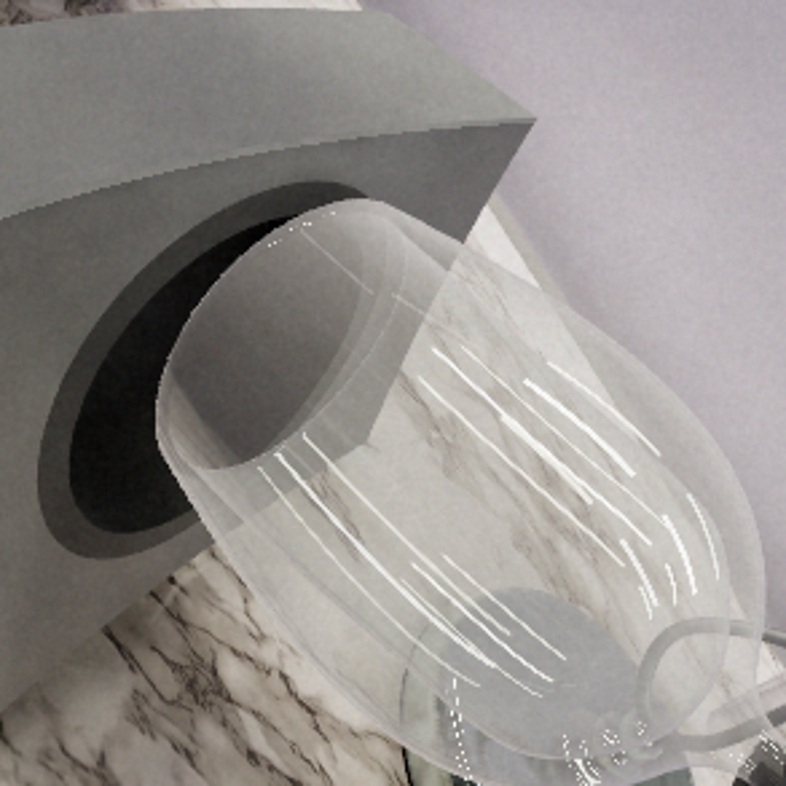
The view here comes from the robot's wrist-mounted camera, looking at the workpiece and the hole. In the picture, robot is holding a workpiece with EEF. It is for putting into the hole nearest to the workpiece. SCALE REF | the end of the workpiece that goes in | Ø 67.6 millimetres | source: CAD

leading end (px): [290, 344]
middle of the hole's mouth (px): [225, 382]
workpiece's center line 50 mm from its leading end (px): [492, 530]
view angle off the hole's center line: 61 degrees
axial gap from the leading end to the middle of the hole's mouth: 7.0 mm
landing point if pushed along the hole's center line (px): [266, 321]
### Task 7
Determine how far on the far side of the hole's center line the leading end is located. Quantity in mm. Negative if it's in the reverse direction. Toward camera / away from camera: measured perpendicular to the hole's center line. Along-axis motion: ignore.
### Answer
-3.8
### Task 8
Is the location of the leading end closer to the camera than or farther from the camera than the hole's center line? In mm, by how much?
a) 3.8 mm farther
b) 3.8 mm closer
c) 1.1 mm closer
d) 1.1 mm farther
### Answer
b
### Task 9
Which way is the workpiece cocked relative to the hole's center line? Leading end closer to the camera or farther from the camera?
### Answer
farther
